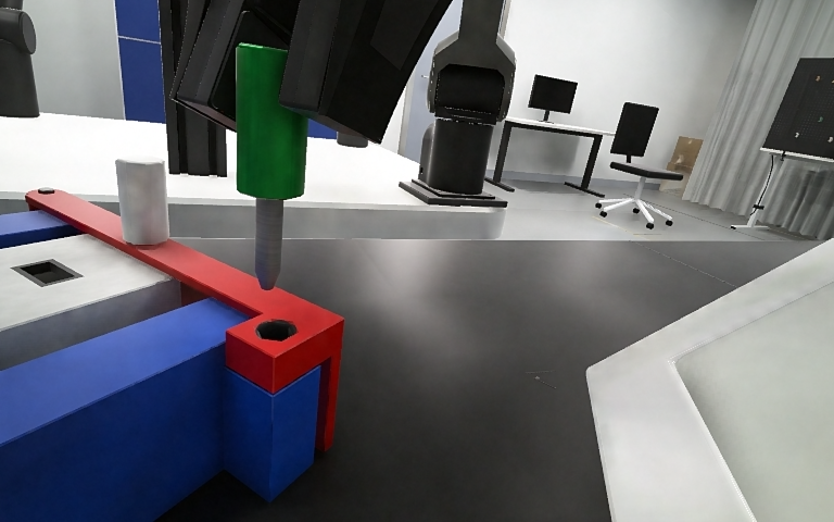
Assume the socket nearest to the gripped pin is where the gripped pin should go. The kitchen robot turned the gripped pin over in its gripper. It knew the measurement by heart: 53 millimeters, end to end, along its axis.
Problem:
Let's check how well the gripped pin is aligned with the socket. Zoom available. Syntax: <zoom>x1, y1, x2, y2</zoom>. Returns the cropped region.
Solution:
<zoom>130, 150, 370, 390</zoom>
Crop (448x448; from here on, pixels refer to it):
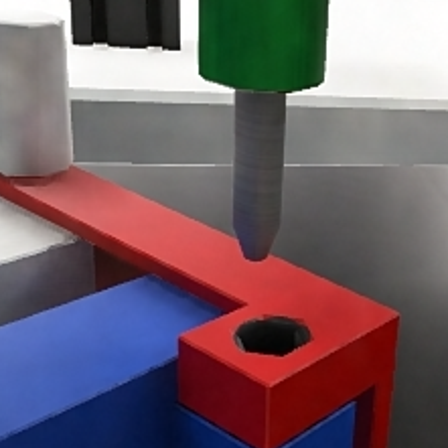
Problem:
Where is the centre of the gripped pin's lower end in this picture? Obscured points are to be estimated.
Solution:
(255, 258)
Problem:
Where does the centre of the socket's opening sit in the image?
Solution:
(271, 334)
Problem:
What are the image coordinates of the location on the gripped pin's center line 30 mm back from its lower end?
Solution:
(262, 28)
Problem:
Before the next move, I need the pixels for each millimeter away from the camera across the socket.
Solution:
4.1
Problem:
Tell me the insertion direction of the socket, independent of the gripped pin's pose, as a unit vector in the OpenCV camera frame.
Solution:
[-0.14, 0.92, 0.36]
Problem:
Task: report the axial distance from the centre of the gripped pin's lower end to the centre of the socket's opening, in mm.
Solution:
7.6 mm
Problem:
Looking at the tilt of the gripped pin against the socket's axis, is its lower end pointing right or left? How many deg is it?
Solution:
0°
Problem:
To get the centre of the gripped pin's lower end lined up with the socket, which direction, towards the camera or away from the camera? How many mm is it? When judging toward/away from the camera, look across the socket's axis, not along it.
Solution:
towards, 6.4 mm
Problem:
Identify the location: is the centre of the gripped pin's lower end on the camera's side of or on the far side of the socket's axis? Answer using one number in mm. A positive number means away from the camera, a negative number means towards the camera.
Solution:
+6.4
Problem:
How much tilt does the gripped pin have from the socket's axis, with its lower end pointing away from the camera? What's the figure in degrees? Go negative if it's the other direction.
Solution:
+1
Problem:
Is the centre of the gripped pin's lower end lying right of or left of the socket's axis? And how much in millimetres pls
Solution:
left, 2.3 mm
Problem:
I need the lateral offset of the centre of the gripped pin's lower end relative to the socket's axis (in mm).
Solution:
6.8 mm
